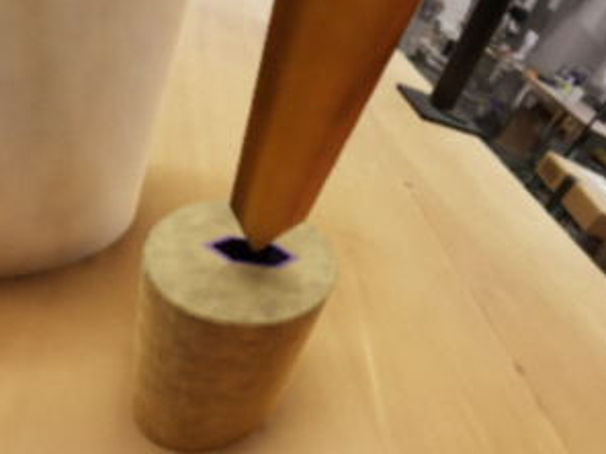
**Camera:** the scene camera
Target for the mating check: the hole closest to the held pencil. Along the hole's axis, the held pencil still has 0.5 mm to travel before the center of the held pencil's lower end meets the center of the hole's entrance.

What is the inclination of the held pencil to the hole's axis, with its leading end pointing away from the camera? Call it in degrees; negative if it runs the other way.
19
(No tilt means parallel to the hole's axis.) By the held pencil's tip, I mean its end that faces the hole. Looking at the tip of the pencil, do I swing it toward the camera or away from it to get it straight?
Toward
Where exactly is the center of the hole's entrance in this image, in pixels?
(253, 252)
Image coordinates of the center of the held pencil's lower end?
(254, 251)
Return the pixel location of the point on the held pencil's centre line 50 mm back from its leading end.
(331, 47)
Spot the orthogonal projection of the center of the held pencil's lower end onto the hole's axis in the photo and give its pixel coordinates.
(253, 250)
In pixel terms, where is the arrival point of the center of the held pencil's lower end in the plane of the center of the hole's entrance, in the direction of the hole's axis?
(254, 252)
